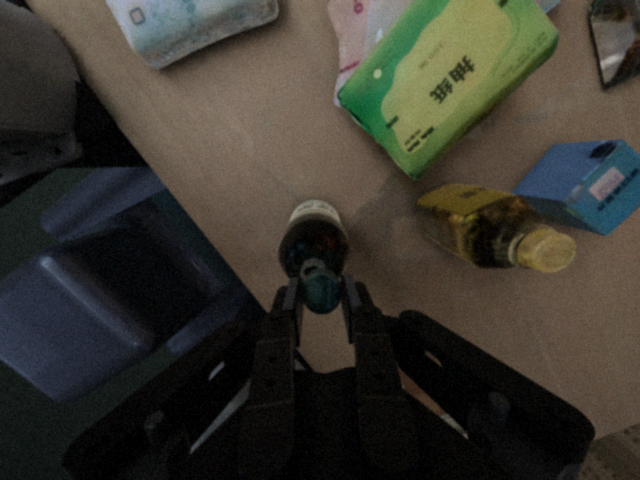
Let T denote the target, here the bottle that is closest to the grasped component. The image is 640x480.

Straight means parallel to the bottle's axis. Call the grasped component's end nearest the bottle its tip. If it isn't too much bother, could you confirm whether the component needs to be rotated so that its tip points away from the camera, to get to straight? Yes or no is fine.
No
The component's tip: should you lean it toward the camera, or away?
toward
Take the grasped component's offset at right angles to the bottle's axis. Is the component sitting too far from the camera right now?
No
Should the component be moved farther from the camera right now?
Yes
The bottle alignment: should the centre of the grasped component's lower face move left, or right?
left
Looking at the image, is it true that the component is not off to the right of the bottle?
No
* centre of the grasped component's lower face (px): (321, 286)
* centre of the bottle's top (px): (313, 276)
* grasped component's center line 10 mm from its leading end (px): (321, 291)
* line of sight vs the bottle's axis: 25.7 degrees
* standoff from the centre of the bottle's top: 21.7 mm
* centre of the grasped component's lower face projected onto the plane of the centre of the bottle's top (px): (320, 272)
